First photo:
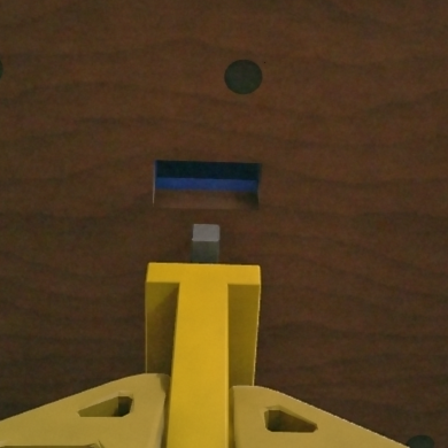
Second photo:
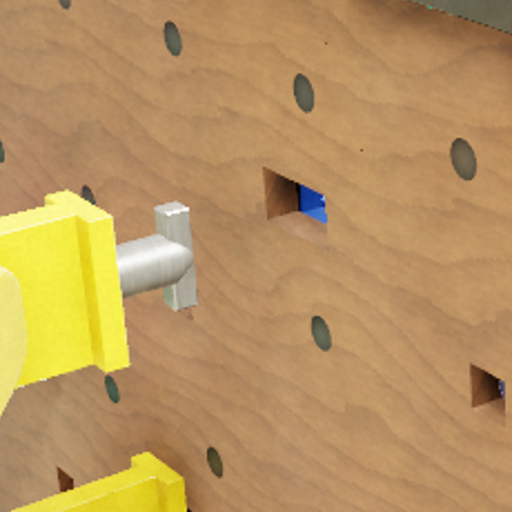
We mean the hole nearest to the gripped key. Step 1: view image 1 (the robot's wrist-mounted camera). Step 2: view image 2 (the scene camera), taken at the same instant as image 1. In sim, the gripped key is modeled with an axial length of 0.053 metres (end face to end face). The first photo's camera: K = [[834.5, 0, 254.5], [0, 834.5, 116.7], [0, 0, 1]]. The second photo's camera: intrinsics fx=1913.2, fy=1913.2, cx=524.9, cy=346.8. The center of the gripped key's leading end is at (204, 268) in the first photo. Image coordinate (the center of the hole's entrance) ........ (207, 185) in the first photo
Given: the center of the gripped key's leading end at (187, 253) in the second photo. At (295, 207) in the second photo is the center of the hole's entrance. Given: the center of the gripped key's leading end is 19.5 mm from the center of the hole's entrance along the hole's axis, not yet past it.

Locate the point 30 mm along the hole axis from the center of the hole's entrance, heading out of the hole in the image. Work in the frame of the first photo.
(204, 301)
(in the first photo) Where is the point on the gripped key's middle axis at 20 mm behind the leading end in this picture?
(200, 365)
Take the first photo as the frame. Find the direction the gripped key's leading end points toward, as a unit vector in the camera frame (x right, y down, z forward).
[-0.03, -0.45, 0.89]
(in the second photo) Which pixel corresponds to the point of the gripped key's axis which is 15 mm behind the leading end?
(98, 278)
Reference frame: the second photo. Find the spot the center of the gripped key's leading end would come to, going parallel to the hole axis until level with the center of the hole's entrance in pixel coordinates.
(296, 222)
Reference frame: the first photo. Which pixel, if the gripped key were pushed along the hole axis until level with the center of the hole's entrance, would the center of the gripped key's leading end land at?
(205, 197)
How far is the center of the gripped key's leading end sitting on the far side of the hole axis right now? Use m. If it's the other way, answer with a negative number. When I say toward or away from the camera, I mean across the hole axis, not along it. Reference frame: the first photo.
+0.0024
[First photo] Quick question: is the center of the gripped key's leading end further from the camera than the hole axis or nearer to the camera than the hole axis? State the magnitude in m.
0.0024 m further
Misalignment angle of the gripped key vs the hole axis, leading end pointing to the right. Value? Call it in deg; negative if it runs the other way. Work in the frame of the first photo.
+1
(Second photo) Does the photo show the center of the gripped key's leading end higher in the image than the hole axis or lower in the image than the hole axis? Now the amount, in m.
0.0022 m lower
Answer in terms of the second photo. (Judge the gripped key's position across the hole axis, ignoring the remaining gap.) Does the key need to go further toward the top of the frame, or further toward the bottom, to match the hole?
Further toward the top
